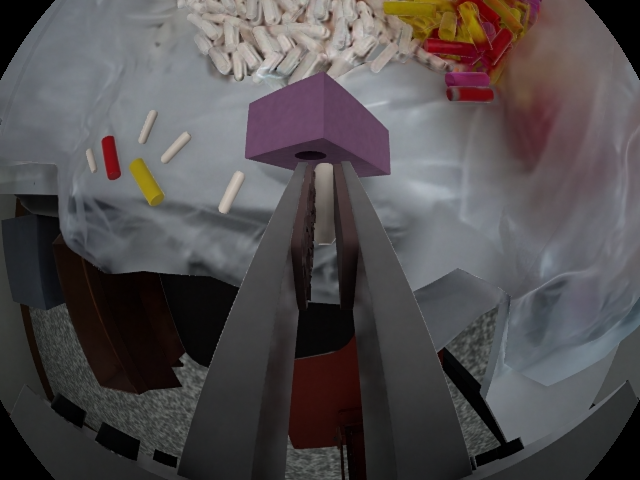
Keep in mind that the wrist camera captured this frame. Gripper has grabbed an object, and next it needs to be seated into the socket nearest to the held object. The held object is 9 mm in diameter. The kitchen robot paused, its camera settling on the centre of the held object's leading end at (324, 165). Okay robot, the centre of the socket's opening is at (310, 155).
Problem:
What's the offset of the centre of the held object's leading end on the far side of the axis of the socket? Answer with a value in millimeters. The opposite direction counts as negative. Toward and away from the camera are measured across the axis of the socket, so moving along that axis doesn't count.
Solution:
-9.8
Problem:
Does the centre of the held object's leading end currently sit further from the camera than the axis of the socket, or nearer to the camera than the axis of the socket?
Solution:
Nearer
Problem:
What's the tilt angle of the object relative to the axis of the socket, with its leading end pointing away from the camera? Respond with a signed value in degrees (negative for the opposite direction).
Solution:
+12
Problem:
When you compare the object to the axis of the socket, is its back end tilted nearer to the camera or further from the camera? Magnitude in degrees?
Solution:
12° nearer
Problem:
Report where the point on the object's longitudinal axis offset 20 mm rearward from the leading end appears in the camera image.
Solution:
(324, 211)
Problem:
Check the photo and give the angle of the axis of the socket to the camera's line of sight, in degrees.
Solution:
74
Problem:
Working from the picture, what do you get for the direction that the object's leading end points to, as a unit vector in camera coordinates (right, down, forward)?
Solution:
[0.01, -0.99, 0.15]
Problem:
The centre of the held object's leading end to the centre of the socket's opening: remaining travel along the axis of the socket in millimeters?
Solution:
7.0 mm
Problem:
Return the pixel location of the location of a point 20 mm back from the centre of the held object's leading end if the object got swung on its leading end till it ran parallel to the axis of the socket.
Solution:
(324, 213)
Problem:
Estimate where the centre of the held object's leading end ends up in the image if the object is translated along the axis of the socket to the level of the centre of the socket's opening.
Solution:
(324, 149)
